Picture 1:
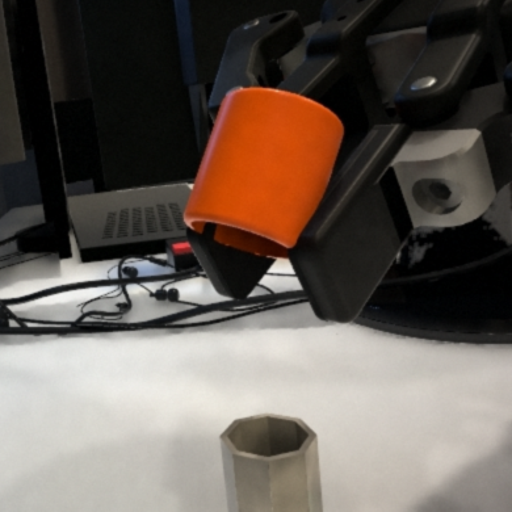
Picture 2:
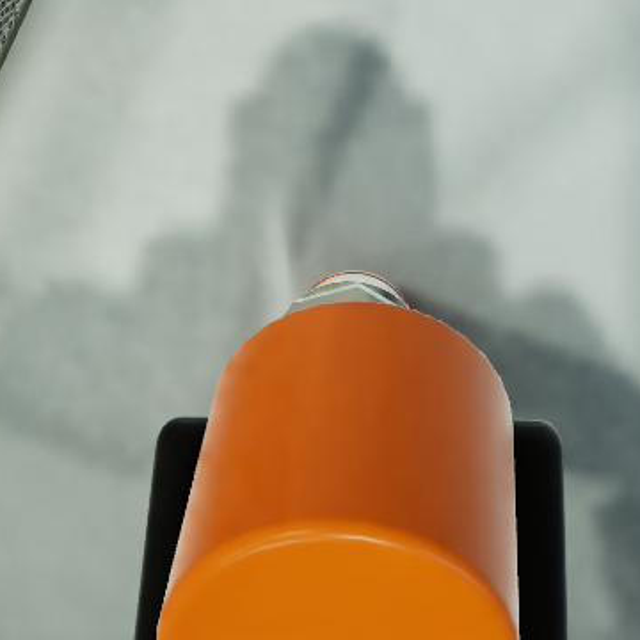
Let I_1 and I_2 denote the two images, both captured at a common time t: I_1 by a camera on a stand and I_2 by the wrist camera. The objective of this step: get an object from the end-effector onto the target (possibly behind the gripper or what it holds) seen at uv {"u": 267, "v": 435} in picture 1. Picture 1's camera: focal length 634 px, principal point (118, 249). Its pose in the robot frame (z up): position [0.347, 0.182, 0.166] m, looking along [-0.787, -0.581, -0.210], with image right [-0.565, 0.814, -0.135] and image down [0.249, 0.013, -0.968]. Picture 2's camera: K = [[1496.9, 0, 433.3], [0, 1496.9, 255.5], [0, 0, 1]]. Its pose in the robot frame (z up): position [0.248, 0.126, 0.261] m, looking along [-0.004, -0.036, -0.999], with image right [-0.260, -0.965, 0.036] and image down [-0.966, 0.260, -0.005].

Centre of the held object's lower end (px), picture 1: (241, 240)
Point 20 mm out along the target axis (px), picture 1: (258, 343)
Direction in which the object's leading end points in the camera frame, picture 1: [-0.33, 0.94, -0.11]
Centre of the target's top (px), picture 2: (346, 375)
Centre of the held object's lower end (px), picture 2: (362, 419)
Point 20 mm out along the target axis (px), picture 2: (341, 390)
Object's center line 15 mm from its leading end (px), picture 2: (349, 547)
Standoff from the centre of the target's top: 40.7 mm
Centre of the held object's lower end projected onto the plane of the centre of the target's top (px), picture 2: (367, 380)
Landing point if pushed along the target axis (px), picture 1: (260, 430)

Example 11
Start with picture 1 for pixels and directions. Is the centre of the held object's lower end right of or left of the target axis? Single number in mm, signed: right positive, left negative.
-1.3

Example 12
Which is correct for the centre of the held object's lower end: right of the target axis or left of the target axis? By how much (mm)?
Left, 1.3 mm

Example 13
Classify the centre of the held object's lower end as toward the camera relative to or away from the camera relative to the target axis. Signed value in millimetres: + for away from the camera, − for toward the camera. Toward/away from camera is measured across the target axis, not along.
1.9

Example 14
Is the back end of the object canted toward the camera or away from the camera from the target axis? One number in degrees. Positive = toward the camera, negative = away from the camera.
-24

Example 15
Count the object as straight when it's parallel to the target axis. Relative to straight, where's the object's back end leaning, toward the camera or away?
It's leaning away from the camera.

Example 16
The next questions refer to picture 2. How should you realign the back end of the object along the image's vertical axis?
Tilt it up

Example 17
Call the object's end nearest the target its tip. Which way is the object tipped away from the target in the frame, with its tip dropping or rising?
rising
